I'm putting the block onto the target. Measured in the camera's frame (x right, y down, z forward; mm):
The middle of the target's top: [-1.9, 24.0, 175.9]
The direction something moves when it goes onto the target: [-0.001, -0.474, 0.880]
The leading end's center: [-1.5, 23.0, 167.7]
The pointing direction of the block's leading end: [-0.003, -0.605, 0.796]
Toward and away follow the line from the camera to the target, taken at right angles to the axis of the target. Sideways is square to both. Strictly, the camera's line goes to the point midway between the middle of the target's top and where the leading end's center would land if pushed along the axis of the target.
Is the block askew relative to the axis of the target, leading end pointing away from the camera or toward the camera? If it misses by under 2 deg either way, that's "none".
toward

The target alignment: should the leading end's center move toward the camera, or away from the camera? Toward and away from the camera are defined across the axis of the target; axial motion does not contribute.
away

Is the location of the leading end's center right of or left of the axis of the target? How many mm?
0.3 mm right

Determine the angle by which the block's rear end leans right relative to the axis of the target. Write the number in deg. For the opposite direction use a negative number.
0
